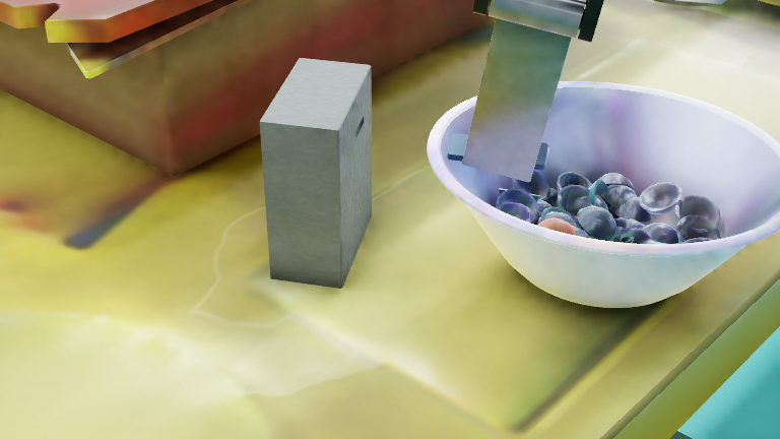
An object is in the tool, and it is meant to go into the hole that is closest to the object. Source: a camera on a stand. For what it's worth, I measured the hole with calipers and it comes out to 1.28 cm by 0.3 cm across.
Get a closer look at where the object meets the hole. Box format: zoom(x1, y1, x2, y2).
zoom(240, 0, 570, 330)
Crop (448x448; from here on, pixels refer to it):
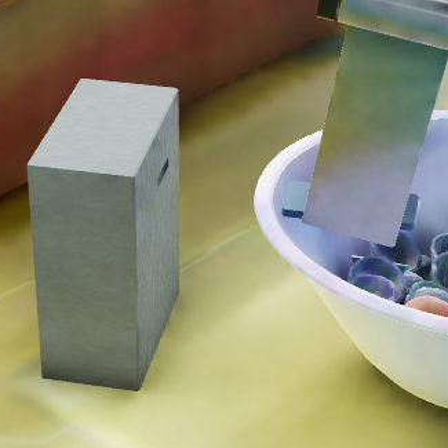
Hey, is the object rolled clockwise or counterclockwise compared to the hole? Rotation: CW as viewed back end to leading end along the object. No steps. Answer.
Counterclockwise
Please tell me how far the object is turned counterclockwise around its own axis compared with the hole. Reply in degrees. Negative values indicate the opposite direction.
10.8
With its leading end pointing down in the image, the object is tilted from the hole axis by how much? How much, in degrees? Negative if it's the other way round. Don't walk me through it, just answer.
0.2
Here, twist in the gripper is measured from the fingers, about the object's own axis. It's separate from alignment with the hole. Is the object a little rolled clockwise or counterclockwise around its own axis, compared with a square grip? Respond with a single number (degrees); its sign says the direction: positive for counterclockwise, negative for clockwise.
13.4
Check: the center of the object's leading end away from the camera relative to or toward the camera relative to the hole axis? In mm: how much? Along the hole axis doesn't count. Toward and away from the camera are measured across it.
1.5 mm away
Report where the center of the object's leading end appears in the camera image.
(283, 197)
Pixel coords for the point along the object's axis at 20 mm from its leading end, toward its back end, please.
(361, 206)
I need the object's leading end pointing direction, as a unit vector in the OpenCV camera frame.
[-0.97, -0.12, 0.20]
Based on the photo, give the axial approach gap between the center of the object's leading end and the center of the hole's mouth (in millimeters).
31.9
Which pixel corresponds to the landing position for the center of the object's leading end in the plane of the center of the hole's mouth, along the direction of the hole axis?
(162, 183)
